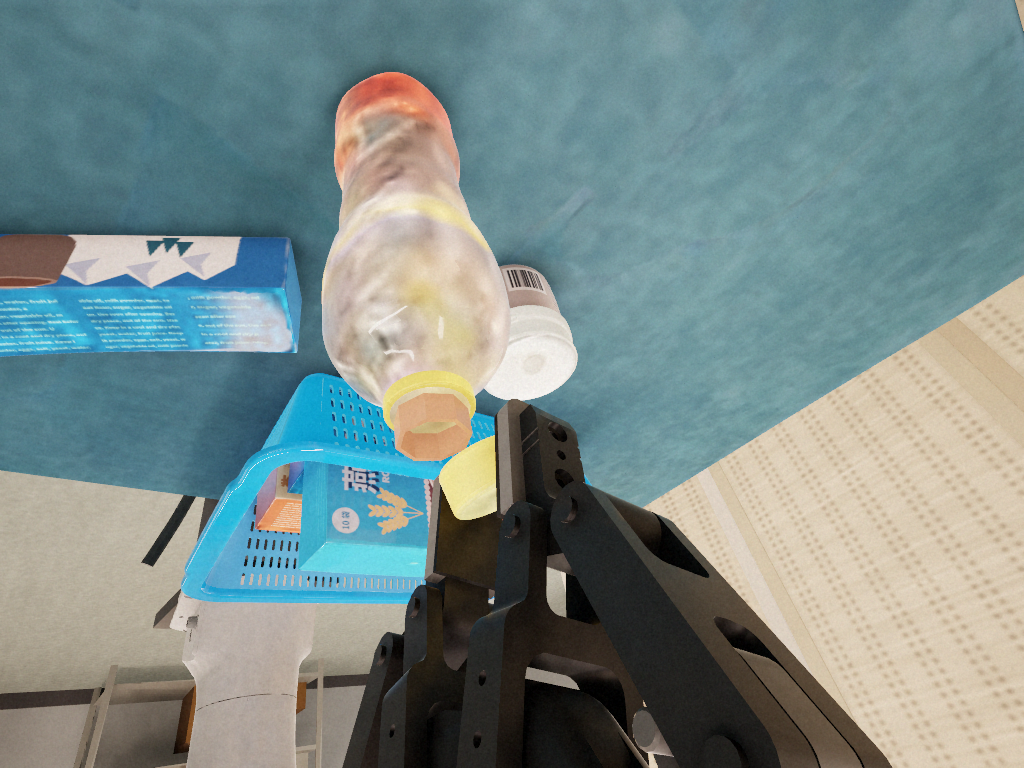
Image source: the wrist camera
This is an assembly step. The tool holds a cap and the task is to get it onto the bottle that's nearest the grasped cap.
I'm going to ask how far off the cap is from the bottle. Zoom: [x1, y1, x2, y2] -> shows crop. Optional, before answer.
[330, 320, 570, 560]
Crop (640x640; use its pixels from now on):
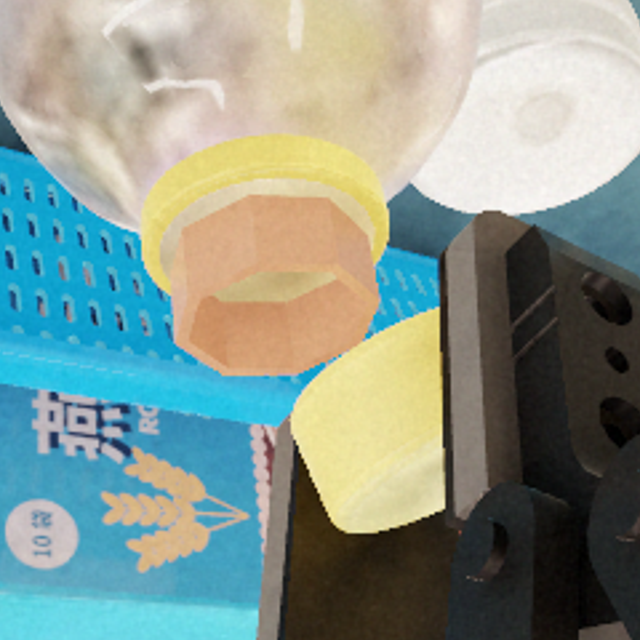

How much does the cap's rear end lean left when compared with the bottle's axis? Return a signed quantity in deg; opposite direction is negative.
-15.2

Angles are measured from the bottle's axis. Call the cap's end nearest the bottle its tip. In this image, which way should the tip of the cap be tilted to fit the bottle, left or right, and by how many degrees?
Right, 15.2 degrees
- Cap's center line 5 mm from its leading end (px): x=425, y=402
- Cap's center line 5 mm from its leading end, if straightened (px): x=413, y=402
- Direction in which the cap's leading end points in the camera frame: [-0.45, -0.80, 0.41]
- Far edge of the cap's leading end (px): x=402, y=408
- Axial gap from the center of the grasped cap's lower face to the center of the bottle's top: 9 mm

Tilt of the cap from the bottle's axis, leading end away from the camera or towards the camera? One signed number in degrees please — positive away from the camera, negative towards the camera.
-11.4

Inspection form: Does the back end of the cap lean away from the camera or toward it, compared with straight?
The back end leans 11.4° away from the camera.
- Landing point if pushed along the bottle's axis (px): x=393, y=299
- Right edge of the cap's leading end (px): x=520, y=312
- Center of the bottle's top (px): x=278, y=321
